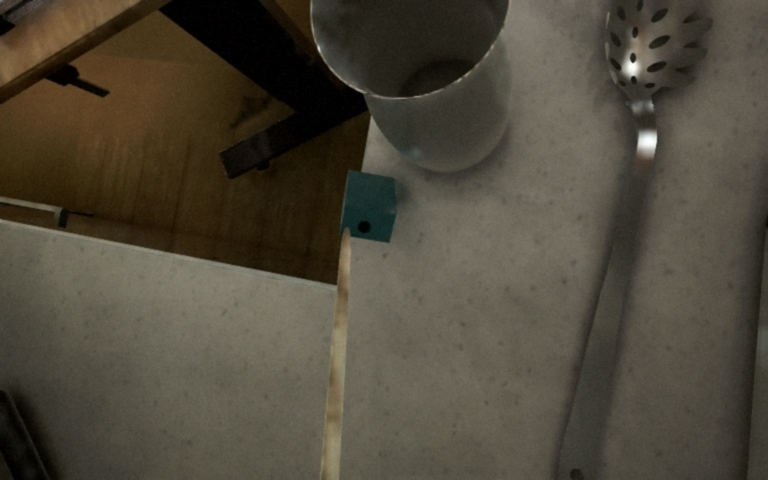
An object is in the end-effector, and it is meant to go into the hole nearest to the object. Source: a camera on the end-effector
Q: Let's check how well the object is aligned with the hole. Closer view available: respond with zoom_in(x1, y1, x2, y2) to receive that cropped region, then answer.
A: zoom_in(300, 190, 400, 290)
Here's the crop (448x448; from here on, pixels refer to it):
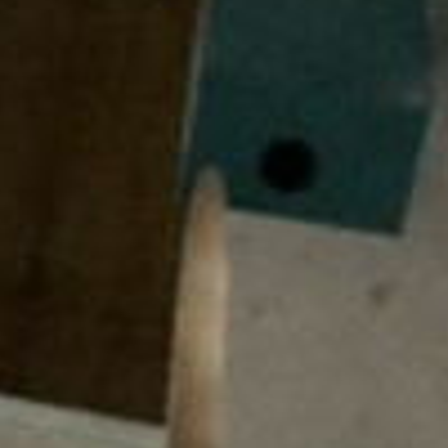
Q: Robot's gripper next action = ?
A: Shift the object 9.8 mm right and 2.5 mm away from the camera. Then guide it straight in.
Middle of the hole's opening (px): [288, 166]
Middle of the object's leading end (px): [210, 173]
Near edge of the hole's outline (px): [290, 139]
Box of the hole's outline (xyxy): [257, 139, 319, 192]
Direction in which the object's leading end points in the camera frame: [-0.02, -0.54, 0.84]
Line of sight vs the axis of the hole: 31°
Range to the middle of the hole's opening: 29.4 cm
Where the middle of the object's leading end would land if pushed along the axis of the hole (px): [213, 144]
